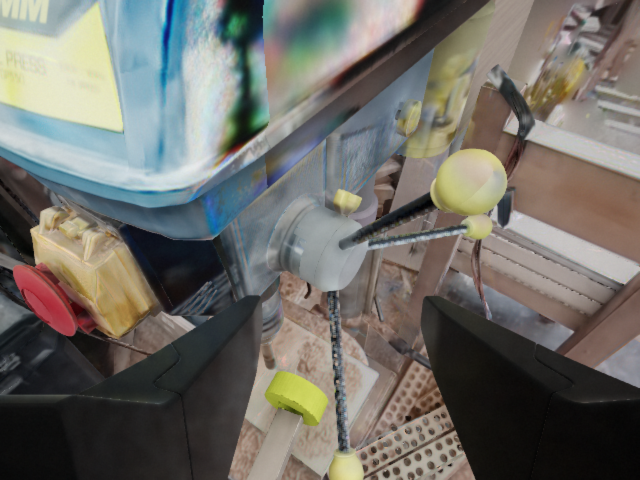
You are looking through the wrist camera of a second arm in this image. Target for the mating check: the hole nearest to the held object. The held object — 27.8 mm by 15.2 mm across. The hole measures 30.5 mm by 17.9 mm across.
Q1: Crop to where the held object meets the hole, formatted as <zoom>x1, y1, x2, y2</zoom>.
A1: <zoom>210, 360, 330, 480</zoom>
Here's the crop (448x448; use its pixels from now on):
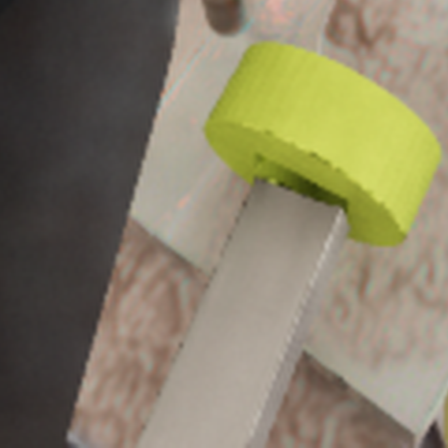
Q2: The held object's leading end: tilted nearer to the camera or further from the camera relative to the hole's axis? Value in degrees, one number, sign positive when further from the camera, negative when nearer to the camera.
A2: 1.9
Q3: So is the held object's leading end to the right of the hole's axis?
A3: yes
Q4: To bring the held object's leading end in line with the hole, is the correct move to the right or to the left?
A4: left
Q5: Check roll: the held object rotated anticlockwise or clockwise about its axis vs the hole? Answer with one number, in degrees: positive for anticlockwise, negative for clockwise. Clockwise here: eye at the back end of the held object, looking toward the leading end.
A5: 11.1
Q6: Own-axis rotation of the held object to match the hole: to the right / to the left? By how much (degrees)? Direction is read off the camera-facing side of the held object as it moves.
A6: right, 11.1 degrees
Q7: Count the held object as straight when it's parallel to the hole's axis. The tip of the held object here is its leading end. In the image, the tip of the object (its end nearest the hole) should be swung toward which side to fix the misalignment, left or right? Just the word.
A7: right
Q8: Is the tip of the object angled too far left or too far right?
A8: Too far left
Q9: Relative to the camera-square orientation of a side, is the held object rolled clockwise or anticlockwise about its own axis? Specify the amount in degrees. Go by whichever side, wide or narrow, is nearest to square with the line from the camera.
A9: anticlockwise, 17.8 degrees
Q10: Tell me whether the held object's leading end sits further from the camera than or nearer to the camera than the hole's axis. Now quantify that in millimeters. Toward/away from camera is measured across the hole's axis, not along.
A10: Unclear from this view: somewhere between 7.0 mm nearer and 10.0 mm further. A closer look or another angle would help.
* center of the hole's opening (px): (301, 185)
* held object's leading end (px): (303, 202)
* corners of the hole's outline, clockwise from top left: (254, 151), (349, 200), (347, 218), (256, 170)
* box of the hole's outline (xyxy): [254, 151, 349, 218]
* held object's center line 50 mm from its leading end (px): (226, 384)
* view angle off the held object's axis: 74.5 degrees
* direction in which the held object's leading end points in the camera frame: [0.36, -0.68, 0.63]
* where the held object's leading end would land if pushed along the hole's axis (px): (309, 189)
